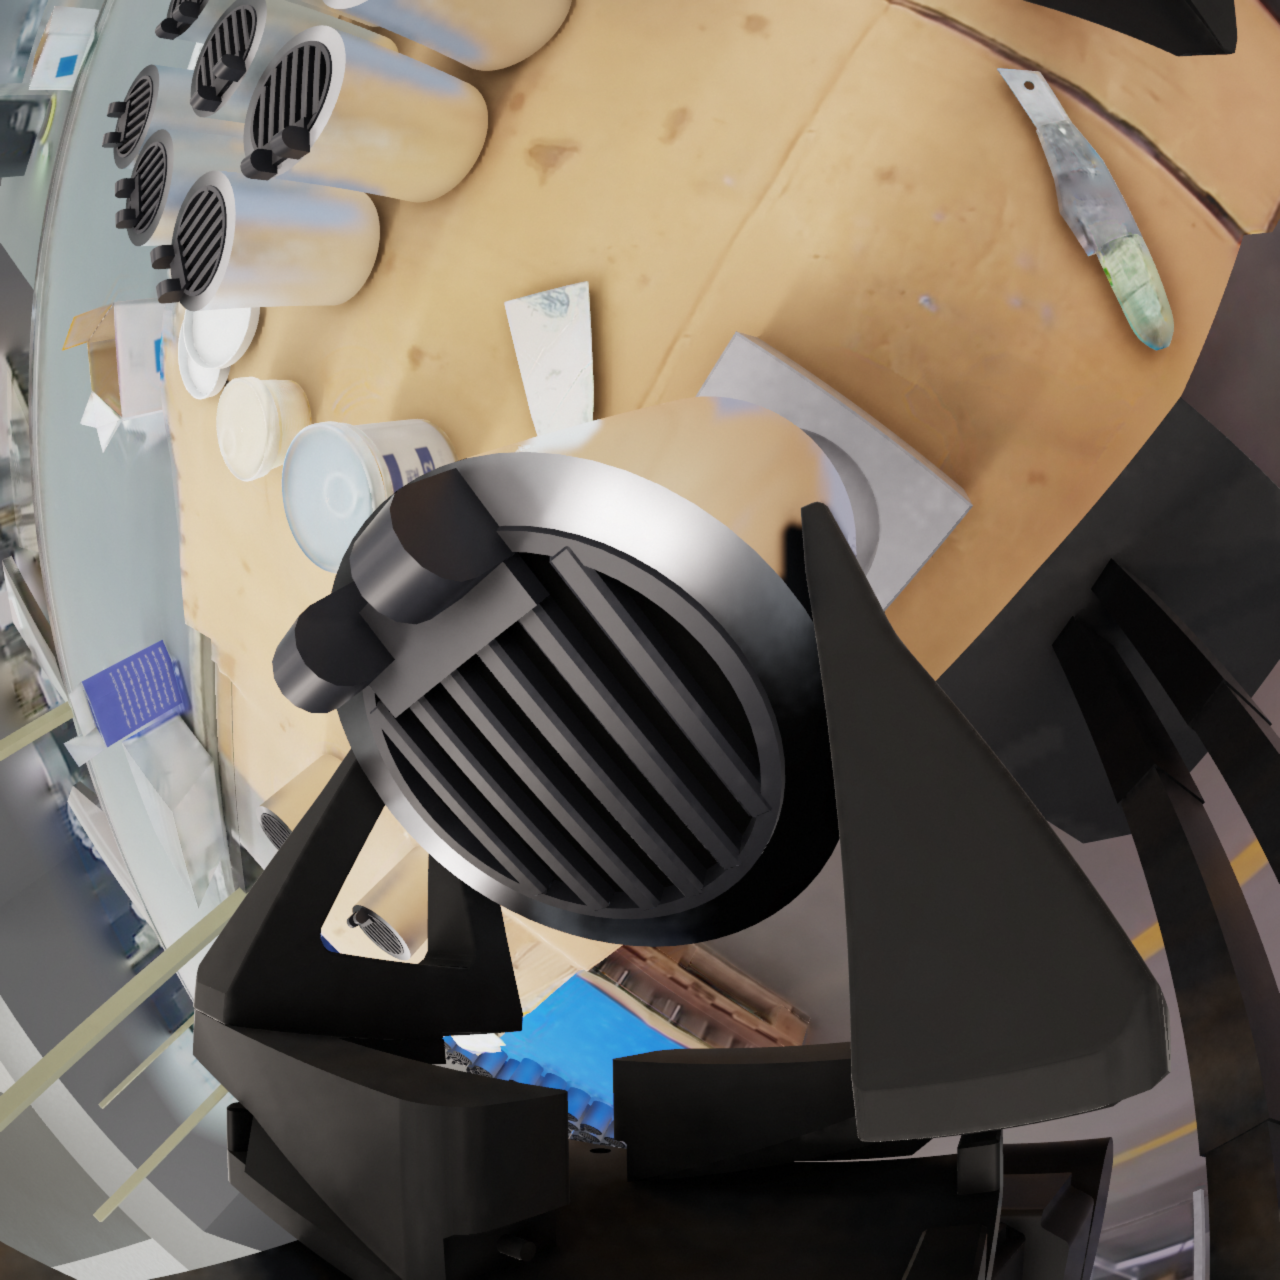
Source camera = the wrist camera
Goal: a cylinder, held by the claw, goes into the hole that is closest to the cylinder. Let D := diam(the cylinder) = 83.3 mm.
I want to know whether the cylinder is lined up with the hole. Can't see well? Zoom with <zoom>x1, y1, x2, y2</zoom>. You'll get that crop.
<zoom>230, 180, 950, 900</zoom>
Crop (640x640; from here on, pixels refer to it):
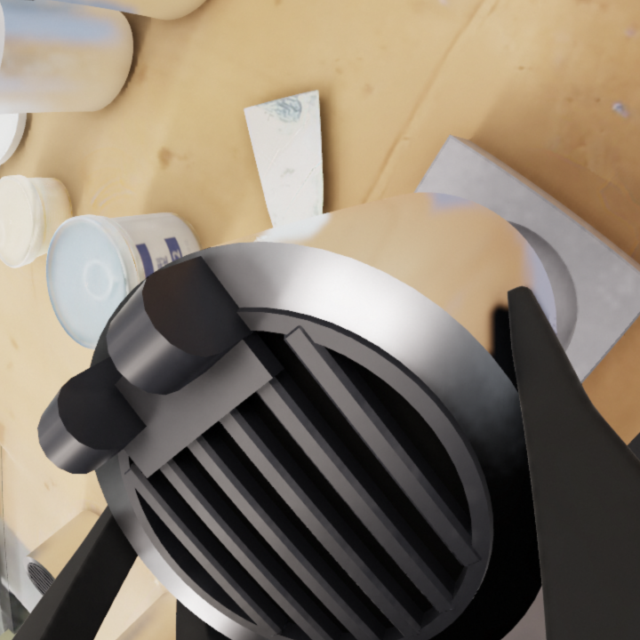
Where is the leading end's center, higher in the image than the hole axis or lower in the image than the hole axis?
higher
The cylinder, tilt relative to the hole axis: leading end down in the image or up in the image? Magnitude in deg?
up, 1 degree
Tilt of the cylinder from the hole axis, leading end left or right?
left
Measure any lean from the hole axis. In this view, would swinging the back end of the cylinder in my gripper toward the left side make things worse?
No
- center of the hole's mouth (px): [488, 306]
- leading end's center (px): [427, 320]
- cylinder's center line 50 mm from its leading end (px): [385, 375]
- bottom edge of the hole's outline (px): [482, 388]
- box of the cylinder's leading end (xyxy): [310, 193, 556, 434]
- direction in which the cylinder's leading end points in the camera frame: [0.31, -0.42, 0.85]
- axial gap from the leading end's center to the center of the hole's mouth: 85.6 mm
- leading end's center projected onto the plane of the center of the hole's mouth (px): [480, 276]
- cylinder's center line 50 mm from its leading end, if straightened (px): [369, 370]
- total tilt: 5 degrees
